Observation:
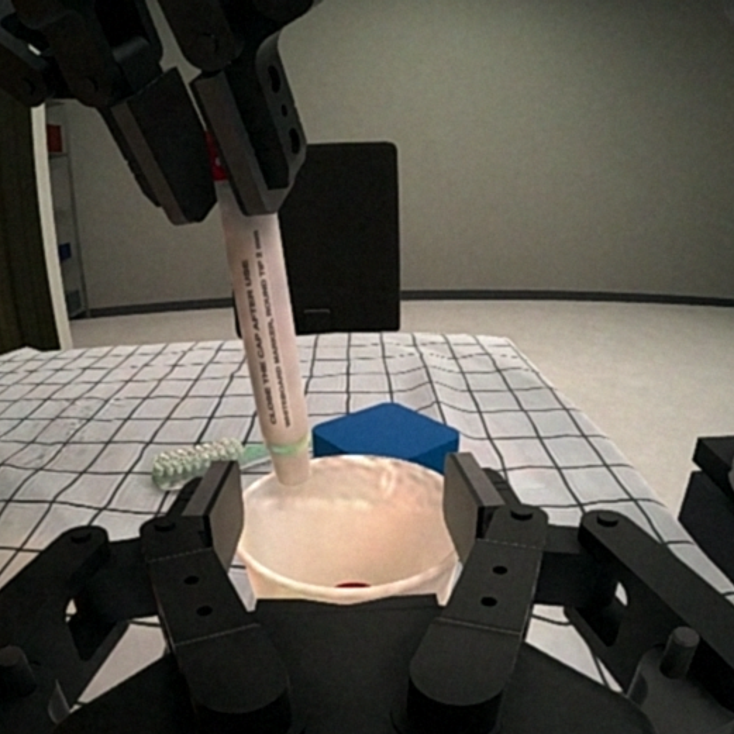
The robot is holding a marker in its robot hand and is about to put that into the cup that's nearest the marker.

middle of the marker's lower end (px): [293, 476]
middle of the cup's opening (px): [350, 511]
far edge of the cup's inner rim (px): [343, 457]
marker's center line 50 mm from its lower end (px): [267, 330]
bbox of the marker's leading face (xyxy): [276, 467, 311, 486]
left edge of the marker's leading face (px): [276, 478]
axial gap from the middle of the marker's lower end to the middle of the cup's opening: 4.7 mm
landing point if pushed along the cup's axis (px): [294, 489]

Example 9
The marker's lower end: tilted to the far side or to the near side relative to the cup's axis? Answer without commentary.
far side

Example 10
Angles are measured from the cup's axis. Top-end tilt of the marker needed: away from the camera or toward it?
The top end needs tilting 3° away from the camera.

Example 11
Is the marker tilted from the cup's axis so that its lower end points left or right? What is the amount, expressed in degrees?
right, 5°

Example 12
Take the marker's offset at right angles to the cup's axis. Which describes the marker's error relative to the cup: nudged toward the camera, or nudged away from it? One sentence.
It's nudged away from the camera.

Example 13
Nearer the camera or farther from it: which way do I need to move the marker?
Nearer the camera.
